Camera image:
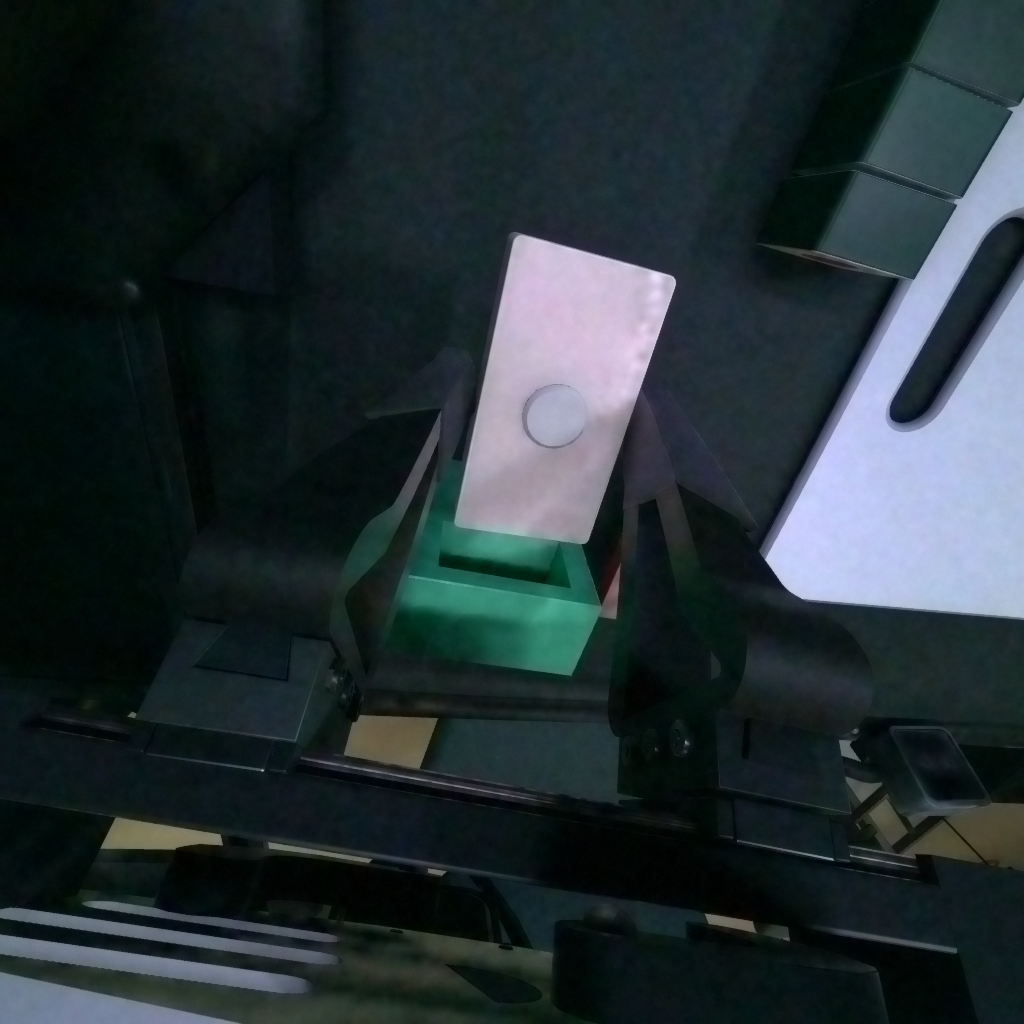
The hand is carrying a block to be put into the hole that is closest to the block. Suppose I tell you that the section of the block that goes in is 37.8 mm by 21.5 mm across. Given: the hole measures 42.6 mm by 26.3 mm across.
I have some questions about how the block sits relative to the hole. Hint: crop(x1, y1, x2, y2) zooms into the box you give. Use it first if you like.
crop(210, 130, 760, 680)
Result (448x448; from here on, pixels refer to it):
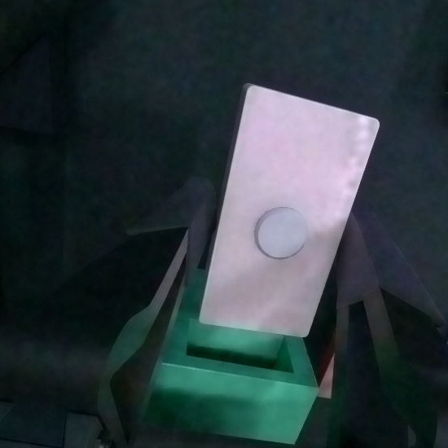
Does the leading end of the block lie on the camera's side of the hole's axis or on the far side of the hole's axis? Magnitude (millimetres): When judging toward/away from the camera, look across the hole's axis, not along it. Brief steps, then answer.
Leading end at [249, 315], hole at [239, 344]
Gap along the axis ≈ 20.3 mm
Pushed straight in, it lands at [236, 359]
Its miss has a component of 15.6 px towards the camera
Scale that way ≈ 1.44 px/mm
Offset = 15.6 / 1.44 = 10.8 mm
So: 10.8 mm to the camera's side
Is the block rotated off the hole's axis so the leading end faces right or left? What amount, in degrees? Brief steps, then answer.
Leading end at [249, 315]
50 mm back along its center line: [289, 176]
If it were straight, that would be at [292, 177]
The difference has a component of 3.4 px left
At about 3.32 px/mm, that's 3.4 / 3.32 = 1.0 mm
Its rear end leans asin(1.0 / 50) = 1° that way, so its leading end points right
So: 1 degree right
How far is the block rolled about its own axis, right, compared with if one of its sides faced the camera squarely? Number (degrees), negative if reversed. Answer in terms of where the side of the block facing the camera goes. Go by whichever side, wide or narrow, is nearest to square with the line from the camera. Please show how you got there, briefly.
Across its leading end, its midline runs from [199, 306] to [298, 324]
Square to the camera, that would run from [200, 301] to [299, 329]
So it's rolled about 12° right
So: 12
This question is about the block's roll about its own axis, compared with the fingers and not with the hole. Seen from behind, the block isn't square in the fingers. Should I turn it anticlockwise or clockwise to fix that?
clockwise
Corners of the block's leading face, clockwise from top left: [200, 292], [293, 309], [303, 340], [197, 323]
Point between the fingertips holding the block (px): [282, 203]
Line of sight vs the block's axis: 61 degrees
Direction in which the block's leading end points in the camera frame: [-0.23, 0.84, 0.48]
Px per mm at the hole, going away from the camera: 1.4
